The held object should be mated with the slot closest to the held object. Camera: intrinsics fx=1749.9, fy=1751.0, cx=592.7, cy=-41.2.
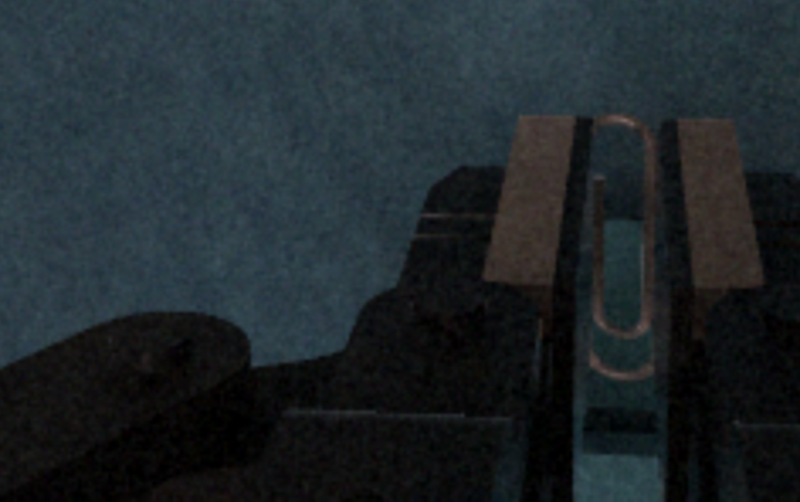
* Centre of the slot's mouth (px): x=622, y=420
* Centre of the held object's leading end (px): x=621, y=380
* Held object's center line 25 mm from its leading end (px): x=623, y=146
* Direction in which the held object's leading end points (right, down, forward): [0.00, 0.93, 0.36]
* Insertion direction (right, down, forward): [0.08, 0.94, 0.34]
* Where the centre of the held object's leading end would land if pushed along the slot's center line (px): x=624, y=420
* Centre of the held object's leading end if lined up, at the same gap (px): x=619, y=380
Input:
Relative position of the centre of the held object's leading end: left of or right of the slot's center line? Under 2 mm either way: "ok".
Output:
ok
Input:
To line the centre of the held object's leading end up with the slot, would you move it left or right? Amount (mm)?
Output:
Left, 0.2 mm
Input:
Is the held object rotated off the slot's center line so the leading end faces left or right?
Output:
Left
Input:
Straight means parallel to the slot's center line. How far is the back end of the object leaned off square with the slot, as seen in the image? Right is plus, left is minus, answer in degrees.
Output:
5°
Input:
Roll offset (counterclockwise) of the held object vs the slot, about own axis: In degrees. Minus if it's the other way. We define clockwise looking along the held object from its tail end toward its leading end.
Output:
-2
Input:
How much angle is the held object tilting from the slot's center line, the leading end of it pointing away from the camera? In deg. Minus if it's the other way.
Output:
2
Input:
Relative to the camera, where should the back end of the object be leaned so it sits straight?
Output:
Away from the camera
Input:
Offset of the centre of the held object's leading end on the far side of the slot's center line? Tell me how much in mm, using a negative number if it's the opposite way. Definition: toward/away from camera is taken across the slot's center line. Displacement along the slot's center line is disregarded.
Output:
0.0
